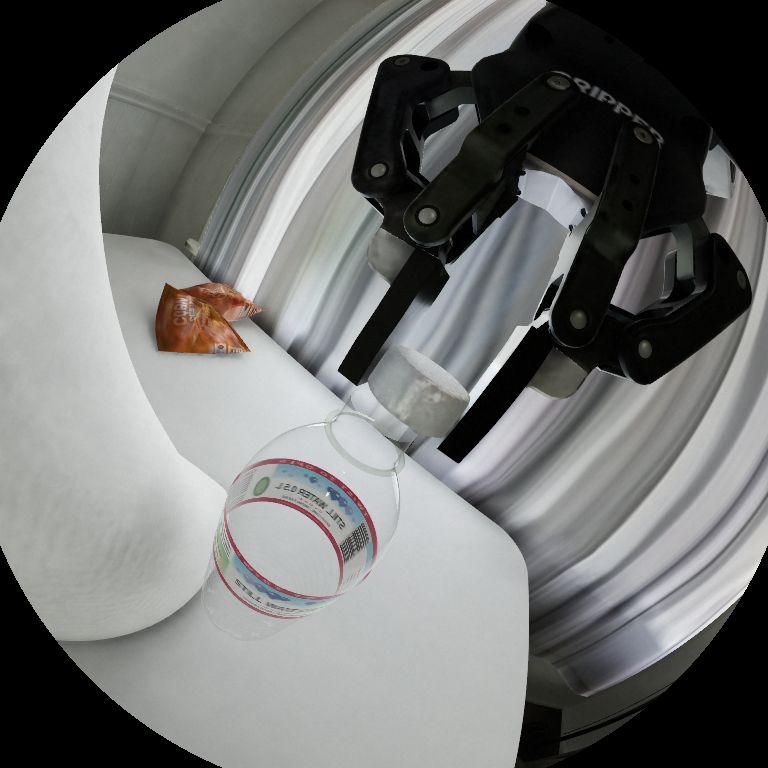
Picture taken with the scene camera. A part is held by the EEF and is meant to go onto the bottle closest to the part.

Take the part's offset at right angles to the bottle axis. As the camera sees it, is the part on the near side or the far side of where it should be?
the far side
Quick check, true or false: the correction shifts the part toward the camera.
True
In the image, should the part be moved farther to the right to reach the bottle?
No
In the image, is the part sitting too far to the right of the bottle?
Yes
